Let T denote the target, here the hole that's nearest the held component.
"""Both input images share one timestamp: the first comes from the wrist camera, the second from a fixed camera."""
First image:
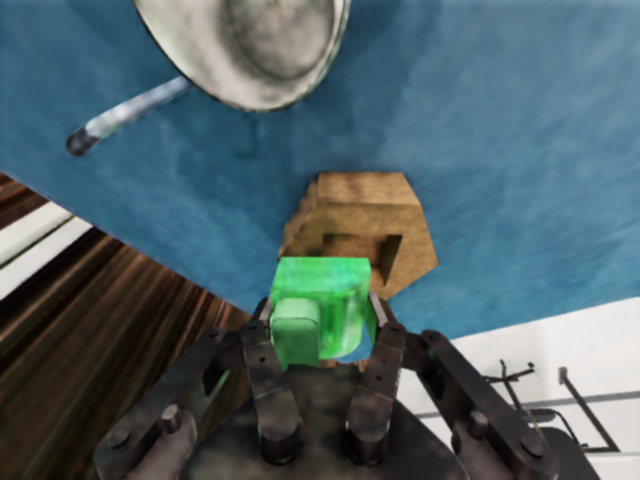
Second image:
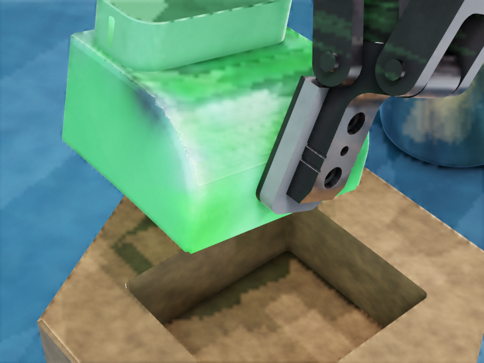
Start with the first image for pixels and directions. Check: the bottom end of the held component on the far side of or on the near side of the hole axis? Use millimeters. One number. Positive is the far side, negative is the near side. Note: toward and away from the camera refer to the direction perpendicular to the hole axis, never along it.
-3.4

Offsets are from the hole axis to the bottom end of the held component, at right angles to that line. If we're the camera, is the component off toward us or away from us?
toward us

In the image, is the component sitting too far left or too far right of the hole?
Left

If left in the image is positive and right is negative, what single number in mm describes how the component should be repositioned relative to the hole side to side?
-29.7 mm

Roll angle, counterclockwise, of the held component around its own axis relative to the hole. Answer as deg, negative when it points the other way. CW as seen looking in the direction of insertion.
0.3

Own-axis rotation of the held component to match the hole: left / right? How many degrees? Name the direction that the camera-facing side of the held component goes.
right, 0.3 deg

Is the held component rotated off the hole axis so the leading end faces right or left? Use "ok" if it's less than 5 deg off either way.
ok

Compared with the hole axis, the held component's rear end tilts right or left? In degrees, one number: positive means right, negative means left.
1.3

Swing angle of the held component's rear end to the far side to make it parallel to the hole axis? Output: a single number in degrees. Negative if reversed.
12.2

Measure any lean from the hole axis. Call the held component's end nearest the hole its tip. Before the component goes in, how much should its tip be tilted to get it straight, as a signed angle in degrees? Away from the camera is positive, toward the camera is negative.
-12.2°

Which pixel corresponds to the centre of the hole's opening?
(357, 263)

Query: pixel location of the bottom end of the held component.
(323, 292)

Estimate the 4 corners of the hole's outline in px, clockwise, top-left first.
(322, 232), (403, 234), (384, 287), (321, 286)

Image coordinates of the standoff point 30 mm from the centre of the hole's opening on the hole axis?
(361, 292)

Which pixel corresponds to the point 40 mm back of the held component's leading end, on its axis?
(323, 337)

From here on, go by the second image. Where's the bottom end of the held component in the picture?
(211, 164)

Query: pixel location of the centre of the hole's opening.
(275, 289)

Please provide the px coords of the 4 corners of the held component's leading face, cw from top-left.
(59, 140), (231, 94), (361, 187), (185, 256)

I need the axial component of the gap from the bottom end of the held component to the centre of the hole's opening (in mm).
30.4 mm

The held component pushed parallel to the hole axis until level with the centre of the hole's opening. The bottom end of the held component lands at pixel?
(213, 236)

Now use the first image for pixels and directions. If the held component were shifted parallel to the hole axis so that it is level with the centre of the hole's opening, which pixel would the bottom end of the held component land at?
(323, 263)

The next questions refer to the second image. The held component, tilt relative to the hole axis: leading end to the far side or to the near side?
near side

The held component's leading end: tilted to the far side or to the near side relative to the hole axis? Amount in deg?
near side, 8.0 deg
